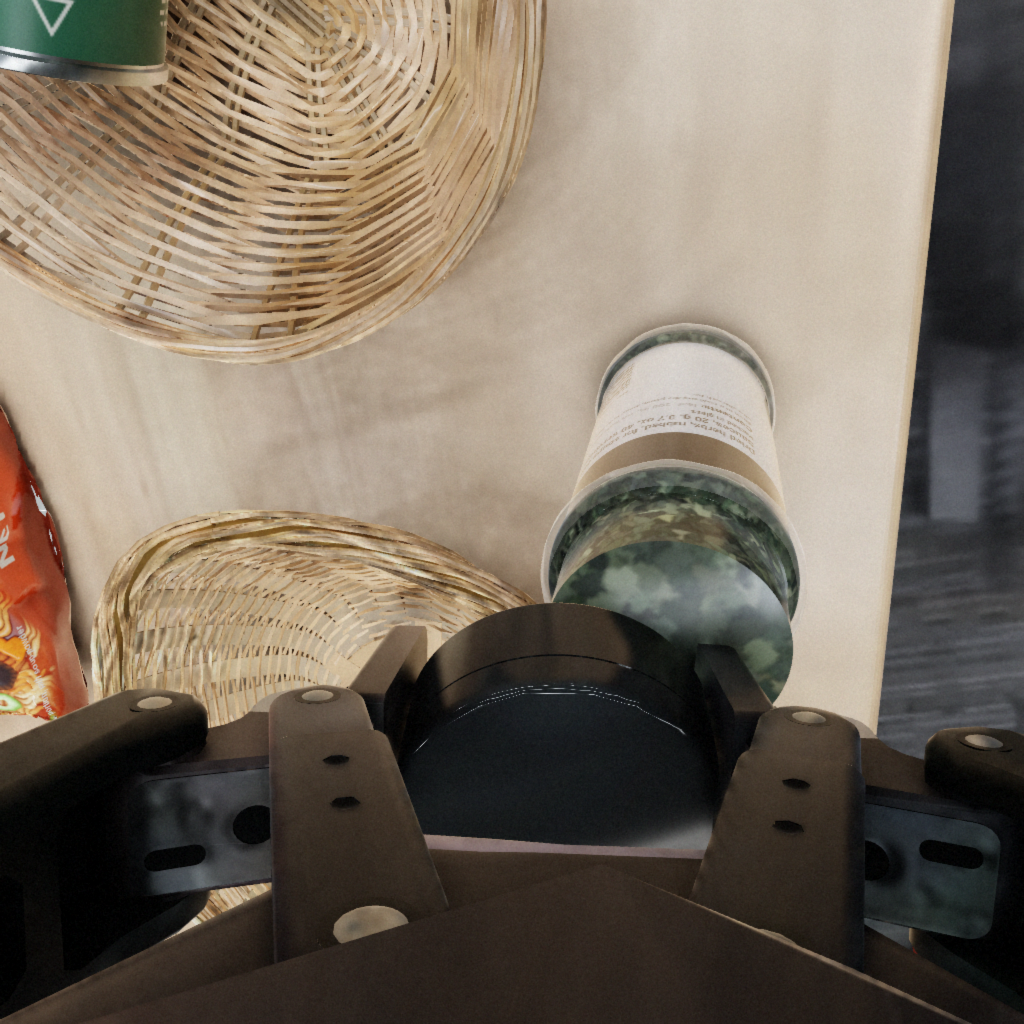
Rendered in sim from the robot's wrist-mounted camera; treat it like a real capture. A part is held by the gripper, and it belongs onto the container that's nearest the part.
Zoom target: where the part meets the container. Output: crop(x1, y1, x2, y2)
crop(280, 310, 900, 930)
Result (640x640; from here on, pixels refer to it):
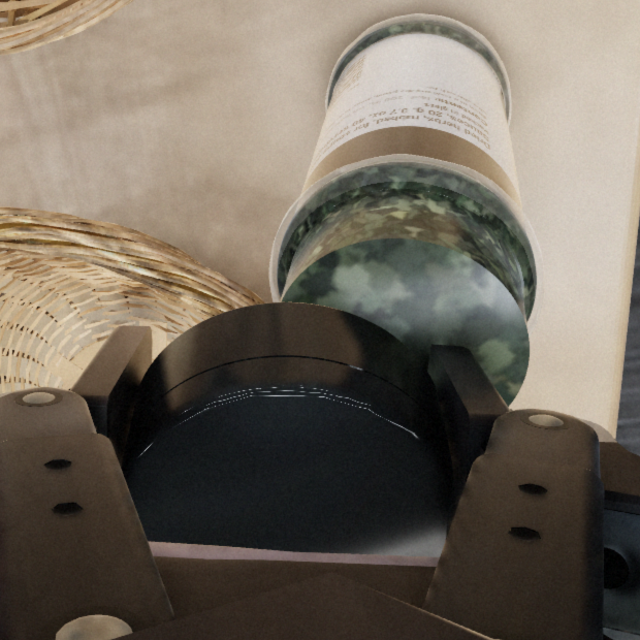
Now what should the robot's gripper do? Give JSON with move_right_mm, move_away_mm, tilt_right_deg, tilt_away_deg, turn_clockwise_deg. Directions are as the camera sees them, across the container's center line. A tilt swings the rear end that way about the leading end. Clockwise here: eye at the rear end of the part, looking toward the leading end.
{"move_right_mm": 15.6, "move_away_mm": -11.3, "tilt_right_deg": -9, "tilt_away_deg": 0, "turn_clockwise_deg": 0}
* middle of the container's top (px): (397, 349)
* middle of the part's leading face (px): (286, 431)
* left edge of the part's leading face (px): (132, 417)
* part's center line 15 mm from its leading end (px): (286, 500)
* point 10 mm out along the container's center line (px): (394, 387)
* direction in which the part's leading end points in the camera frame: [0.04, -0.46, 0.89]
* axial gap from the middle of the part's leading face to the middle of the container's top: 0.0115 m
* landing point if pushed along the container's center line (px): (296, 387)
